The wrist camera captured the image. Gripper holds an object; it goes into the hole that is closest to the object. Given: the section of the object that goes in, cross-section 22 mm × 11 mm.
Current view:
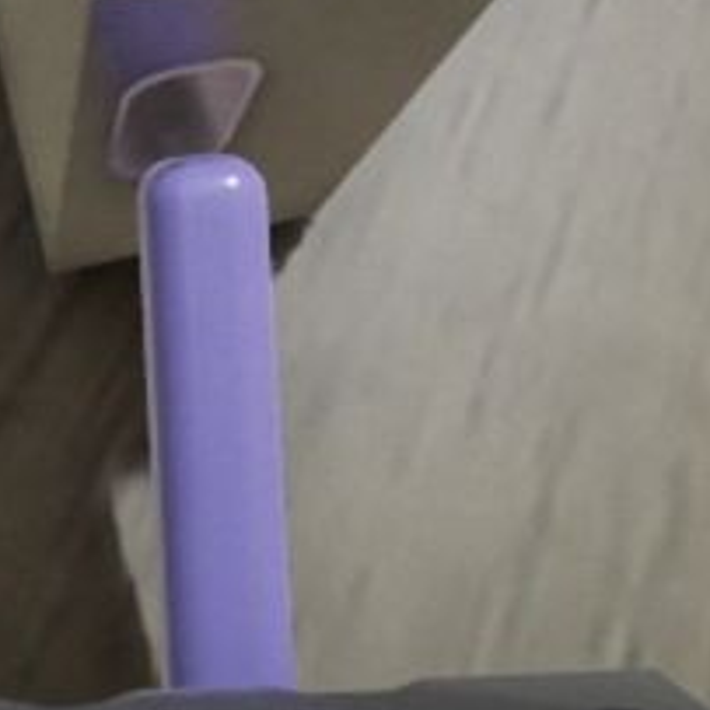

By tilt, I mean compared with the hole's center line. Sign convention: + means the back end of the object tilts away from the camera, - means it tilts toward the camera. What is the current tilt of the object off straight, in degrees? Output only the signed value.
+19
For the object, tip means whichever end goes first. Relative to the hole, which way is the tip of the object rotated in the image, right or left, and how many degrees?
Right, 13 degrees
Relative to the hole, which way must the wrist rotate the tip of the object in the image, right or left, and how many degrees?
Left, 13 degrees
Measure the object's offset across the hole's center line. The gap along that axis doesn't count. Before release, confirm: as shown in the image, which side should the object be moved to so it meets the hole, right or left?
Left
